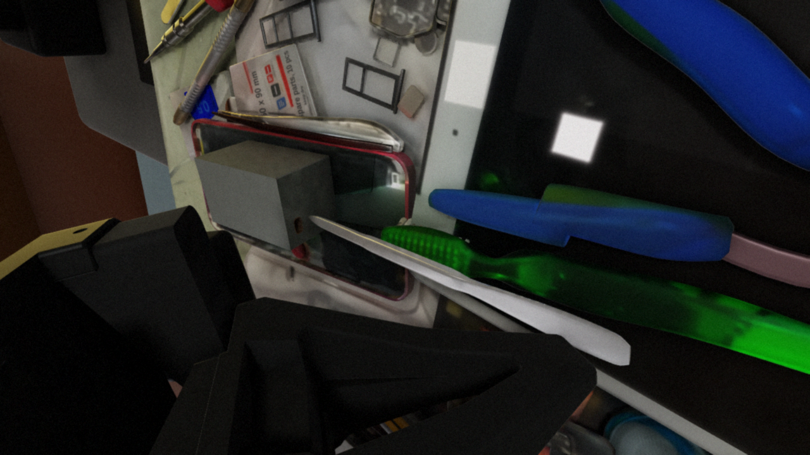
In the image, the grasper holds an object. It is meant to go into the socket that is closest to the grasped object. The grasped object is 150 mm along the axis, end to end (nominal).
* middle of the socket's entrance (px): (298, 225)
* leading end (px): (309, 217)
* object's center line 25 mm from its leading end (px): (335, 228)
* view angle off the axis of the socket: 45°
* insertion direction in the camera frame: [-0.83, -0.23, 0.52]
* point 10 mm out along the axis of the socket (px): (313, 230)
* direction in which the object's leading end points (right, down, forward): [-0.62, -0.21, 0.75]
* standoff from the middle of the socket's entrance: 1.0 mm
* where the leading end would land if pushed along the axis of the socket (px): (307, 216)
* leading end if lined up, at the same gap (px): (300, 225)

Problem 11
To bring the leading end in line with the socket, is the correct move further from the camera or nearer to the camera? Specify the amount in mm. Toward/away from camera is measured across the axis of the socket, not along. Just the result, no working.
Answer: nearer, 3.9 mm

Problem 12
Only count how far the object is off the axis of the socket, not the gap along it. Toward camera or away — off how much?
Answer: 3.9 mm away from the camera.

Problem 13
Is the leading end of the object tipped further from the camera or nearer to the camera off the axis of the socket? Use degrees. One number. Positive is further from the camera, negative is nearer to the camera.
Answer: 18

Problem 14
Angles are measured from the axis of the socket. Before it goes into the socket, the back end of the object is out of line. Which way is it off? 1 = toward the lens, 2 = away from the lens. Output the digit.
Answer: 1
